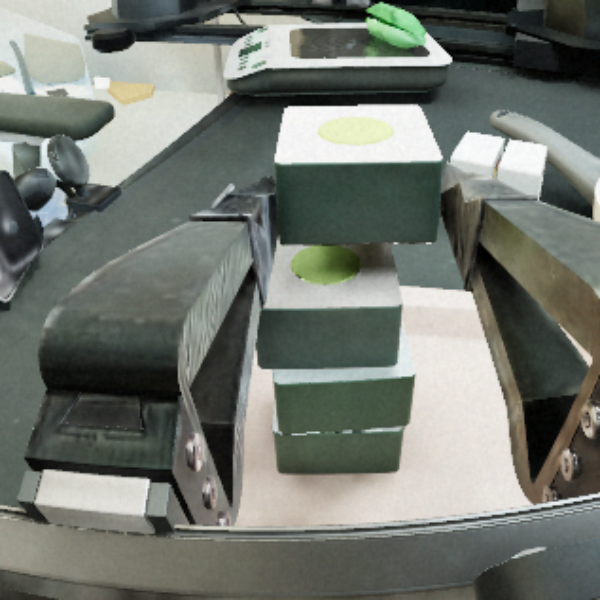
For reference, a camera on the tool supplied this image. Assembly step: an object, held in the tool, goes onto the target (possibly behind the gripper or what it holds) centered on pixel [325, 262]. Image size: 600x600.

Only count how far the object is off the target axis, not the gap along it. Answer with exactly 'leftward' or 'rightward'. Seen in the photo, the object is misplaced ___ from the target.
rightward
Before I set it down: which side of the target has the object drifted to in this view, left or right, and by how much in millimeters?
Right, 8 millimeters
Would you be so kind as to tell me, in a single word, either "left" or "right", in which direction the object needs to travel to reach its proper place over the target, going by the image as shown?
left
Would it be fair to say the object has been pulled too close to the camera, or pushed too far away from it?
pushed
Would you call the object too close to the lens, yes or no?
No
